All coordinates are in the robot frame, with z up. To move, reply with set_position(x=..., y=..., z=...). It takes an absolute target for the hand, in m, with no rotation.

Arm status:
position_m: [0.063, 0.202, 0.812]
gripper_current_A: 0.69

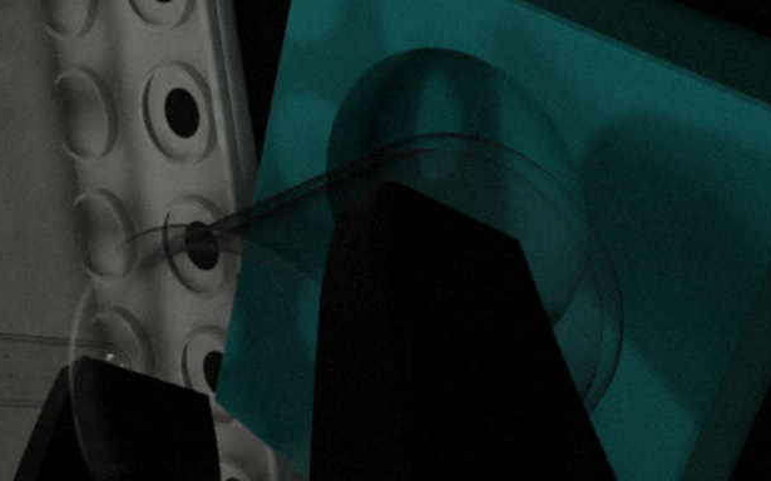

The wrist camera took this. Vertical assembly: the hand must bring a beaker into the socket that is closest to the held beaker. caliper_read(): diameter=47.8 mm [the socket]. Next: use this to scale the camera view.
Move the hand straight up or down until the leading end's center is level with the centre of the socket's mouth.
set_position(x=0.063, y=0.202, z=0.807)
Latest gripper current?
0.69 A
